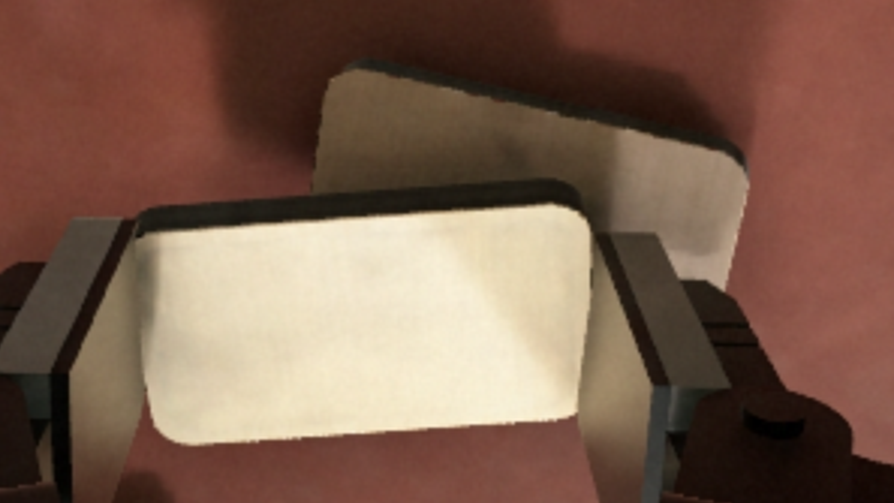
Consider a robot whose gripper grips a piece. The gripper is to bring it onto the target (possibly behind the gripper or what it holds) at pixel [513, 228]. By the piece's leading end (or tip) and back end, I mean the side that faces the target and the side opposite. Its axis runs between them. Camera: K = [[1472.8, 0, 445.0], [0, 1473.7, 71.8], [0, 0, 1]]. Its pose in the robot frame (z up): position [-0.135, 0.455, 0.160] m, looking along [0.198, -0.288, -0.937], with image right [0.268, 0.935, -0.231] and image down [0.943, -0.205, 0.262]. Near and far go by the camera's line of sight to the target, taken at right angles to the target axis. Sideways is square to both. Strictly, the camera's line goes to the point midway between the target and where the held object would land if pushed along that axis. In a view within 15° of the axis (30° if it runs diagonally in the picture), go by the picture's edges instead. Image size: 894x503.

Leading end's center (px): (364, 301)
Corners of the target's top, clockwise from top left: (326, 58), (758, 157), (700, 398), (293, 293)
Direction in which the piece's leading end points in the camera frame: [-0.03, -0.50, 0.87]
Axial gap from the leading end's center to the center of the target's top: 11.5 mm
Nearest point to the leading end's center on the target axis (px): (493, 268)
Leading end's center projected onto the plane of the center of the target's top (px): (393, 260)

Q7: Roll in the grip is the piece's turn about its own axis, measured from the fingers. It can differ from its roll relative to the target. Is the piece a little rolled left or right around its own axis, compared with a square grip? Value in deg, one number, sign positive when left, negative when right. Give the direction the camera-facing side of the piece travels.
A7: 7

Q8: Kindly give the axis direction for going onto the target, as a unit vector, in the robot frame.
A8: [0.00, 0.00, -1.00]

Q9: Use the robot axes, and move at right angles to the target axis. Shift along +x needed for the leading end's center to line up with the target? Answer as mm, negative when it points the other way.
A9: -1.1

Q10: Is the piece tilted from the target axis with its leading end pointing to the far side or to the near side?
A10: Near side

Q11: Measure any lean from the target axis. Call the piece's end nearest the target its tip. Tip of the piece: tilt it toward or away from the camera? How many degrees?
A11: Away, 6°

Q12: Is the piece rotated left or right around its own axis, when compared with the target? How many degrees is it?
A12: 12 degrees left

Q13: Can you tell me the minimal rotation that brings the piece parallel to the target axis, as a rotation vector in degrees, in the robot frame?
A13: [10, -18, 0]

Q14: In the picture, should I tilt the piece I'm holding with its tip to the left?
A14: No

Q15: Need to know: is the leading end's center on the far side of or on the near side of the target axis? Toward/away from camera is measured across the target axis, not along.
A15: Far side

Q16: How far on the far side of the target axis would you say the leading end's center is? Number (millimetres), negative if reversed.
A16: 11.2

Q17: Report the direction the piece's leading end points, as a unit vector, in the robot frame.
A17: [-0.30, -0.18, -0.94]

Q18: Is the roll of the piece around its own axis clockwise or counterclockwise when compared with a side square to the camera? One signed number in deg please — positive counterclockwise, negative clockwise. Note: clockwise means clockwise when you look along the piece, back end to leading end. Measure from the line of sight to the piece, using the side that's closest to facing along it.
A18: 7

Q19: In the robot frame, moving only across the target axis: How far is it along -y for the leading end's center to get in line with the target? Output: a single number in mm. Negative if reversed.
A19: -14.8
